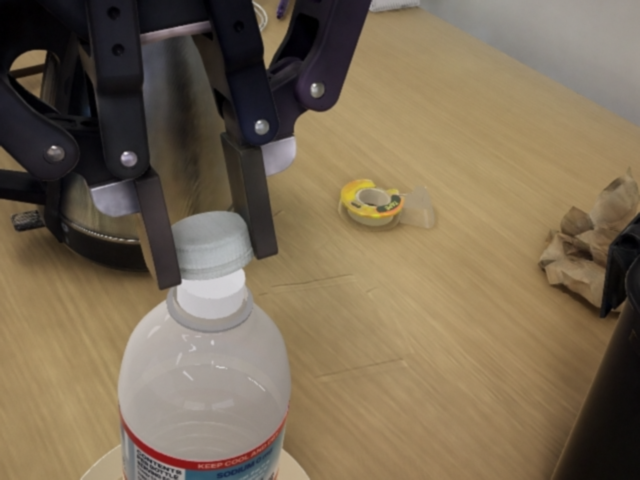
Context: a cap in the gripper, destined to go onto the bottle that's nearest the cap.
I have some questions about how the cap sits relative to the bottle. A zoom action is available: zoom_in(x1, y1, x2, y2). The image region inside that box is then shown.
zoom_in(170, 180, 320, 330)
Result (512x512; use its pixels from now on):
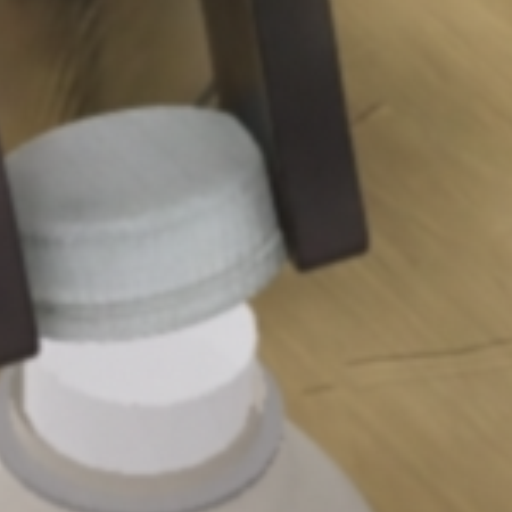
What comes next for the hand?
Swing the cap's upper end 14° to the right and 13° nearer to the camera, pivoting on its lower end. Then guide it straight on.
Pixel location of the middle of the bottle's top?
[141, 327]
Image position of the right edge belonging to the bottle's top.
[258, 332]
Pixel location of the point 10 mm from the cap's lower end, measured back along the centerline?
[122, 176]
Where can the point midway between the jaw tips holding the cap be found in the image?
[141, 264]
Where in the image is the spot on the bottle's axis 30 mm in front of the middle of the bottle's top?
[154, 73]
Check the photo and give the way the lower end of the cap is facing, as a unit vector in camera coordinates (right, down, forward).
[0.13, 0.89, 0.43]
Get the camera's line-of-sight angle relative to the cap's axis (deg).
64°
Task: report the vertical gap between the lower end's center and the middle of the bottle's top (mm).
7.0 mm
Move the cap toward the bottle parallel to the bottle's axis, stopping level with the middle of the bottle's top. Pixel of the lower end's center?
[140, 326]
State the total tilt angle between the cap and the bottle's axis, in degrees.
19°
